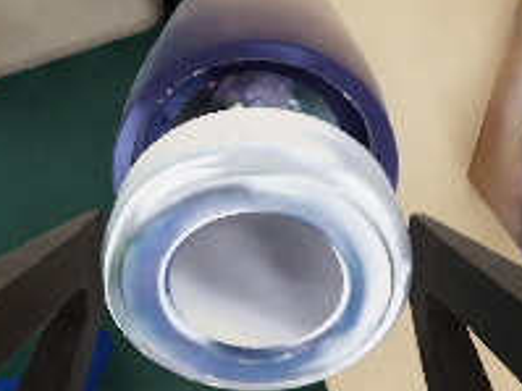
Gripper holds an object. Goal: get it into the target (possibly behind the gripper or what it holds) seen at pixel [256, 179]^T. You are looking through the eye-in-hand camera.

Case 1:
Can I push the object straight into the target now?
Not yet. Tilt the object's tail end 6° closer to the camera, pivoting on its leading end. Shift the object 1 mm closer to the camera. Then slide it straight in.

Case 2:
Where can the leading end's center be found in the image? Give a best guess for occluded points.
[256, 234]

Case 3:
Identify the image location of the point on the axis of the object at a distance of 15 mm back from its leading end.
[256, 286]

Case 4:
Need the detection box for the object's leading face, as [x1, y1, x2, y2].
[114, 108, 398, 339]

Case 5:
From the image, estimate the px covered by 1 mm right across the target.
4.0

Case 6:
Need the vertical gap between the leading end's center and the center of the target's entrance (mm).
24 mm

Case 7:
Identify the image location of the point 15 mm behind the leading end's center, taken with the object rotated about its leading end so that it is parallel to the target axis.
[256, 279]

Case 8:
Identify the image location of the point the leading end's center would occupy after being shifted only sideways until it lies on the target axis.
[255, 232]

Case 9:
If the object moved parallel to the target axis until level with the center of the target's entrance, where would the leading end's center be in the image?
[256, 181]
